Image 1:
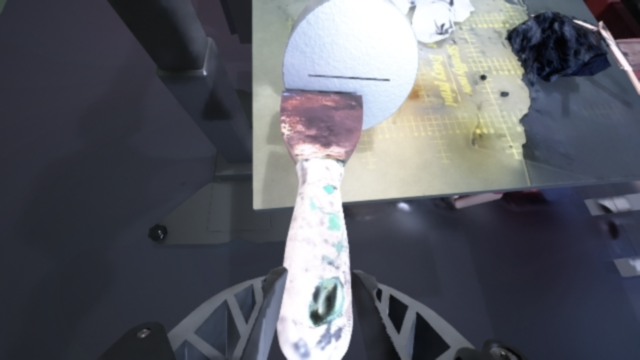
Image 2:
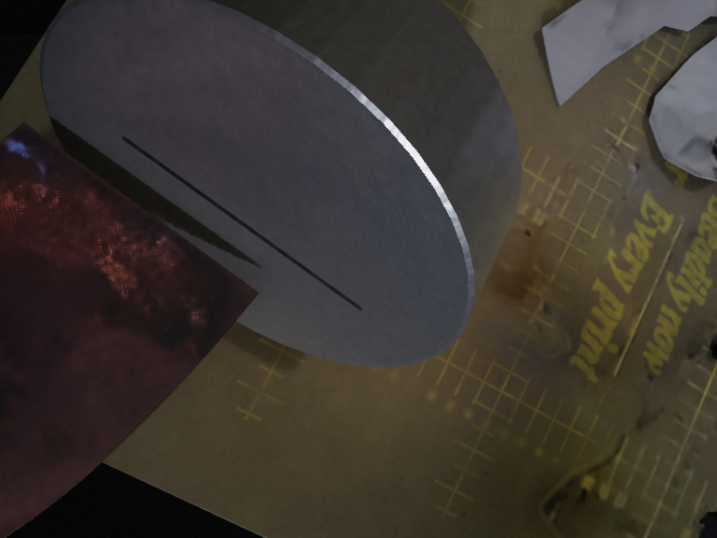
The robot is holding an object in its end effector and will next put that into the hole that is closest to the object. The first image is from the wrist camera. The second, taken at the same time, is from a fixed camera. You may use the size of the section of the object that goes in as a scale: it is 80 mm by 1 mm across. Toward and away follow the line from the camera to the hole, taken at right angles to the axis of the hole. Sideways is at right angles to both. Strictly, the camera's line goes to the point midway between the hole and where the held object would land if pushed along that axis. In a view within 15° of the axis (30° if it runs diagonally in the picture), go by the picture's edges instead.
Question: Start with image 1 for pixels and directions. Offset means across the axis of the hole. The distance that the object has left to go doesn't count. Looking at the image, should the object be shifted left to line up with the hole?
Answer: No
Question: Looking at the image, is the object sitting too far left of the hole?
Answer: Yes
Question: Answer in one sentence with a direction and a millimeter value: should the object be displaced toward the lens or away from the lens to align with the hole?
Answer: It should be displaced 8.5 mm toward the lens.
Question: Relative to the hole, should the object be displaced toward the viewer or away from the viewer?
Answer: Toward the viewer
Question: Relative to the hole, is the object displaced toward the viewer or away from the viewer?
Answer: Away from the viewer
